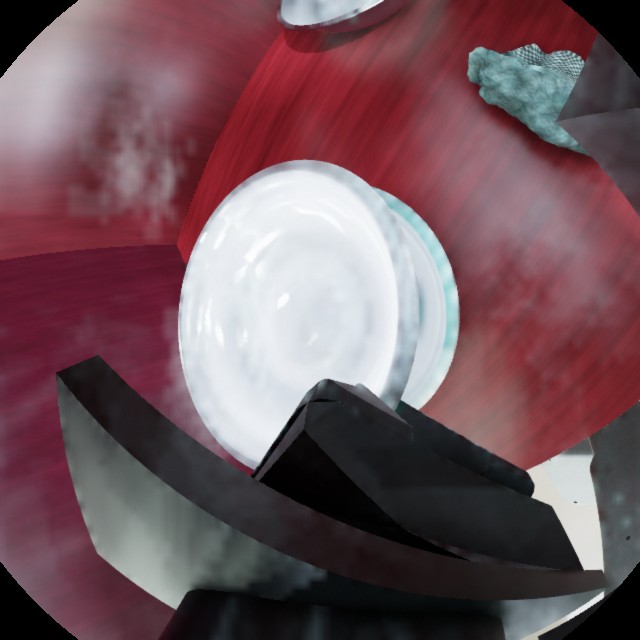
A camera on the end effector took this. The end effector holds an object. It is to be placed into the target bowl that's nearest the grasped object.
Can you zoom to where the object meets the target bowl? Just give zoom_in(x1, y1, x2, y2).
zoom_in(160, 100, 540, 480)
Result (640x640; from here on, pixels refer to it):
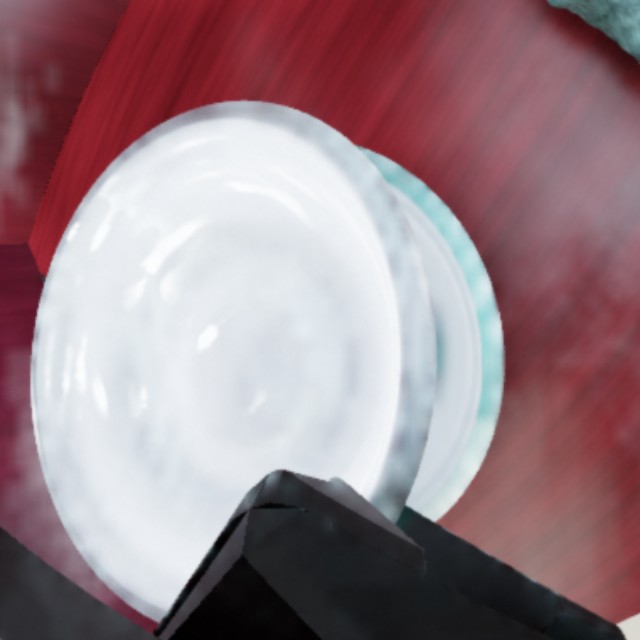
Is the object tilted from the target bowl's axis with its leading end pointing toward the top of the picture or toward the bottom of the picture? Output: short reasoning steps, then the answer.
Leading end at (243, 369)
30 mm back along its center line: (189, 365)
If it were straight, that would be at (187, 383)
The difference has a component of 17.1 px toward the top of the picture
At about 2.89 px/mm, that's 17.1 / 2.89 = 5.9 mm
Its back end leans asin(5.9 / 30) = 11° that way, so its leading end points toward the bottom of the picture
Answer: down
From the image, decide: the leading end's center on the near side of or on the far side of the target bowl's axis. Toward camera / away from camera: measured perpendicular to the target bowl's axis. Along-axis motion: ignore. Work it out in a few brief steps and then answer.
Leading end at (243, 369), target bowl at (277, 359)
Gap along the axis ≈ 21.2 mm
Pushed straight in, it lands at (275, 361)
Its miss has a component of 3.4 px to the far side
Scale that way ≈ 1.85 px/mm
Offset = 3.4 / 1.85 = 1.8 mm
Answer: far side
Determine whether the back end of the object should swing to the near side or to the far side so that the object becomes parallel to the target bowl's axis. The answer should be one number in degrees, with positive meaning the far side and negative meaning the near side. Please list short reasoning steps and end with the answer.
Leading end at (243, 369)
30 mm back along its center line: (189, 365)
If it were straight, that would be at (187, 383)
The difference has a component of 4.6 px to the near side
At about 1.9 px/mm, that's 4.6 / 1.9 = 2.4 mm
Its back end leans asin(2.4 / 30) = 5° that way, so its leading end points to the far side
Answer: 5
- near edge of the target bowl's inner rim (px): (476, 310)
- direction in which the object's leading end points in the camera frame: [0.58, 0.05, 0.82]
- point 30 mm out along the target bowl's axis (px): (230, 370)
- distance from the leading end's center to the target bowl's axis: 2.0 mm
